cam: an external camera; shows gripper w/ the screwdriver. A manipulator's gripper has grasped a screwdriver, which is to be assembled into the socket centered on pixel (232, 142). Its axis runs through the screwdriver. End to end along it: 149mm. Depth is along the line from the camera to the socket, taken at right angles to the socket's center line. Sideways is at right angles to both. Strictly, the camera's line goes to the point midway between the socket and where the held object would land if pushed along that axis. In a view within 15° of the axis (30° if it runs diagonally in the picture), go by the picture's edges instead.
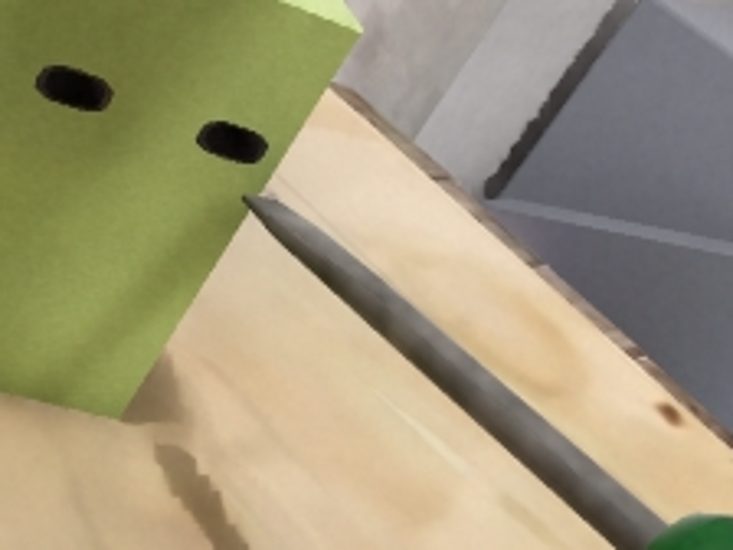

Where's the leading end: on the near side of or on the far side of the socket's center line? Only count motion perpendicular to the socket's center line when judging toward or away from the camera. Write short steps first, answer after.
Leading end at (259,199), socket at (232,142)
Gap along the axis ≈ 2.3 mm
Pushed straight in, it lands at (255,190)
Its miss has a component of 52.7 px to the far side
Scale that way ≈ 5.32 px/mm
Offset = 52.7 / 5.32 = 9.9 mm
So: far side
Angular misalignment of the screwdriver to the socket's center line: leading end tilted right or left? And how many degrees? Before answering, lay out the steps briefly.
Leading end at (259,199)
50 mm back along its center line: (487,406)
If it were straight, that would be at (378,441)
The difference has a component of 115.0 px right
At about 8.31 px/mm, that's 115.0 / 8.31 = 13.8 mm
Its rear end leans asin(13.8 / 50) = 16° that way, so its leading end points left
So: left, 16°
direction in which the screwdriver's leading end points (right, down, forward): [-0.50, -0.44, 0.75]
